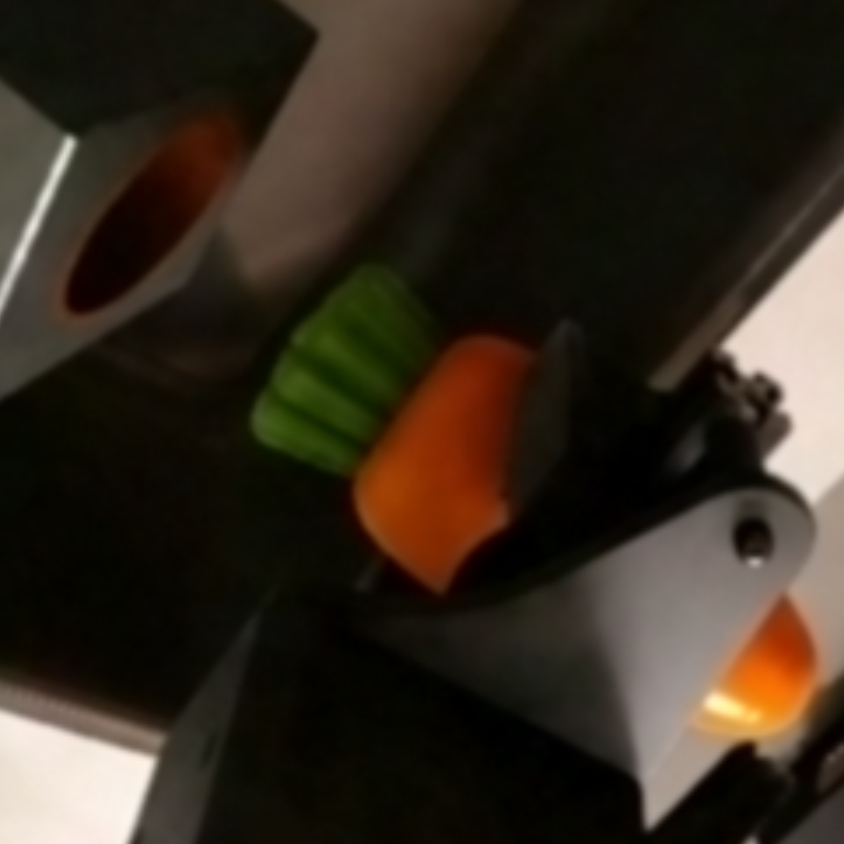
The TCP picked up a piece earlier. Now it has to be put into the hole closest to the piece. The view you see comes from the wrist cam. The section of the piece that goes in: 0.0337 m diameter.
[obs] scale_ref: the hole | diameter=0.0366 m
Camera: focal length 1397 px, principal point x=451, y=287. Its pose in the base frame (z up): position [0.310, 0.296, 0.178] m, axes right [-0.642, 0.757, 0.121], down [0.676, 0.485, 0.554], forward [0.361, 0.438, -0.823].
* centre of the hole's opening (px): x=154, y=217
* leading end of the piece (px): x=295, y=330
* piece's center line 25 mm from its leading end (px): x=431, y=430
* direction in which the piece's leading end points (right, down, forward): [-0.81, -0.59, 0.05]
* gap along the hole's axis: 26 mm
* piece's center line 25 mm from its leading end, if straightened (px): x=425, y=437
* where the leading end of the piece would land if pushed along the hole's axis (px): x=163, y=222
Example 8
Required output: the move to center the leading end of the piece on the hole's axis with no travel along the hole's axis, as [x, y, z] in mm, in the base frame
[-1.8, -2.5, 3.6]
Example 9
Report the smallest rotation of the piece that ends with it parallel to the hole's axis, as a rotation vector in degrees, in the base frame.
[5, 1, -1]
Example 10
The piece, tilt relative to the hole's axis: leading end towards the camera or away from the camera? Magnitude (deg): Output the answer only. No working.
3.6° towards
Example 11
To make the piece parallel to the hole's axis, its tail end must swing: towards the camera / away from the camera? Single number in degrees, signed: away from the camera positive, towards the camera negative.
-3.6
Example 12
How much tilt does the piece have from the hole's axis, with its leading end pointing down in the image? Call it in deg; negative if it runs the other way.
3.1
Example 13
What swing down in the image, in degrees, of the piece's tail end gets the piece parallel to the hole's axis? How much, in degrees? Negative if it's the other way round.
3.1
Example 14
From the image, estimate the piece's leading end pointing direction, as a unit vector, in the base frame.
[0.14, -0.88, -0.46]
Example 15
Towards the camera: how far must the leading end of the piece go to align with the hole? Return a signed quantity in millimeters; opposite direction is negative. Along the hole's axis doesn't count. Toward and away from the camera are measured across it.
5
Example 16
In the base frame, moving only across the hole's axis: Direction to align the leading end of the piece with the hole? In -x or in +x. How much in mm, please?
2 mm -x
